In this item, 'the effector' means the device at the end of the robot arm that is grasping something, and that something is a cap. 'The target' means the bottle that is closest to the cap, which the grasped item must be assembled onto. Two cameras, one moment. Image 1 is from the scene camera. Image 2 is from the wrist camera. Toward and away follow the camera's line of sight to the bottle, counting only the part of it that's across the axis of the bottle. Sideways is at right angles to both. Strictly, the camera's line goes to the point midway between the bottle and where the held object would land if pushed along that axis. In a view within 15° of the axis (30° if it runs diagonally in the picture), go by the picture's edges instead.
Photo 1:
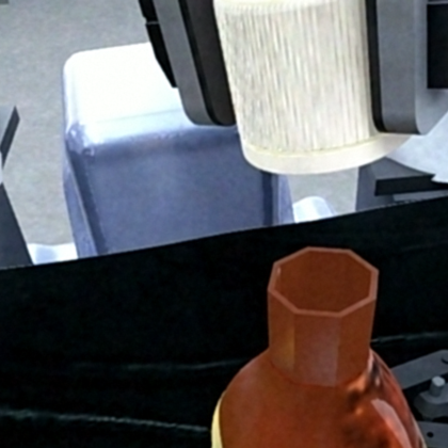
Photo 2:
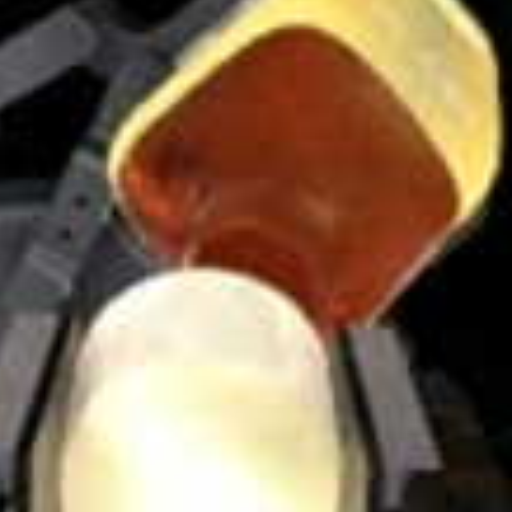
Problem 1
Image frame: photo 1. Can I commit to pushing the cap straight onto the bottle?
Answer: Not yet. Tilt the cap's rear end 9 deg right and 5 deg towards the camera, pivoting on its leading end. Then slide it straight on.

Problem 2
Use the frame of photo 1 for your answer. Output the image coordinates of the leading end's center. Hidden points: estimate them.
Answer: (328, 138)

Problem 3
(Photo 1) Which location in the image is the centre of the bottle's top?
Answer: (323, 279)

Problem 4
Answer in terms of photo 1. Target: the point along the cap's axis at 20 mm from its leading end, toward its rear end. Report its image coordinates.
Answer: (314, 9)

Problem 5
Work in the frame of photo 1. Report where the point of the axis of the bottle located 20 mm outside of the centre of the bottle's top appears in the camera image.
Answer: (327, 195)

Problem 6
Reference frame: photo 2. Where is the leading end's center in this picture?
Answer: (205, 386)

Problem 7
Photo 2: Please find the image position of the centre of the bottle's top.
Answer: (245, 298)

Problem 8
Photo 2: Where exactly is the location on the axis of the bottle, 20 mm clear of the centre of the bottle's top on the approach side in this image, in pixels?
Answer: (220, 352)

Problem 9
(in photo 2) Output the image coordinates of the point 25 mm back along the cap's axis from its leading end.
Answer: (201, 489)

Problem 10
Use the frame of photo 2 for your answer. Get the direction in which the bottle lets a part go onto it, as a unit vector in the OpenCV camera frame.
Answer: [0.18, -0.27, 0.95]

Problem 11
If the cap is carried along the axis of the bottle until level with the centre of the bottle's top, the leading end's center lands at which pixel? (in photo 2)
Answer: (246, 296)

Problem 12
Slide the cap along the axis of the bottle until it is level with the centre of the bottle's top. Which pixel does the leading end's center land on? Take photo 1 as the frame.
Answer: (322, 280)

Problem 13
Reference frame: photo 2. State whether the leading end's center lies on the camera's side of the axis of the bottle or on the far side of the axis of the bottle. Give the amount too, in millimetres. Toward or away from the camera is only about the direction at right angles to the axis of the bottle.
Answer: camera's side, 0.3 mm
